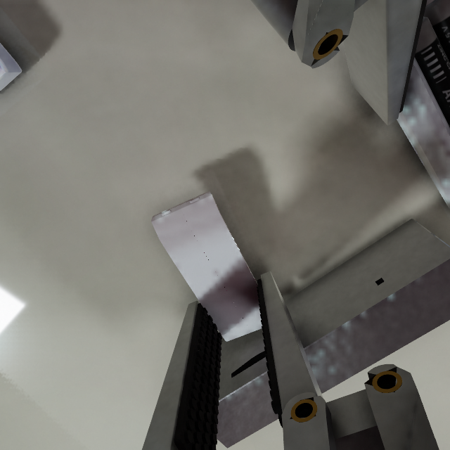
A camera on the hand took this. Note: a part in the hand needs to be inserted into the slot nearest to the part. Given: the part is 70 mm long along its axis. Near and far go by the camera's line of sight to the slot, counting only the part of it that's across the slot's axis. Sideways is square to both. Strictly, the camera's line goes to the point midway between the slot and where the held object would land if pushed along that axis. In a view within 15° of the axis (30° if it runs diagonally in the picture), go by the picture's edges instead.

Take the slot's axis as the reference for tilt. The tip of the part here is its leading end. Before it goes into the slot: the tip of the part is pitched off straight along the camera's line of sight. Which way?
Away from the lens

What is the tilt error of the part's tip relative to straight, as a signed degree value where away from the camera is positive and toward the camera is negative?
+12°

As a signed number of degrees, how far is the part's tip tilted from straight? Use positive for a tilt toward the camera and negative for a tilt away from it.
-12°

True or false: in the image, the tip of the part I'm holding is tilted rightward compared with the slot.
False

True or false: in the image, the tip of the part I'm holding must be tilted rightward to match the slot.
True

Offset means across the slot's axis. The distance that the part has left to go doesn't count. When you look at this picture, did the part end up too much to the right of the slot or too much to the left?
right

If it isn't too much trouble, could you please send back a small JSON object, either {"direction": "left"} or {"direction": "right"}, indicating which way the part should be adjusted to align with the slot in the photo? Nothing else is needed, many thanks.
{"direction": "left"}

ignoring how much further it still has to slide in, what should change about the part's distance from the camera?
make it closer

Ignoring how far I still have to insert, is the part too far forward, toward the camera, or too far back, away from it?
It's too far back.
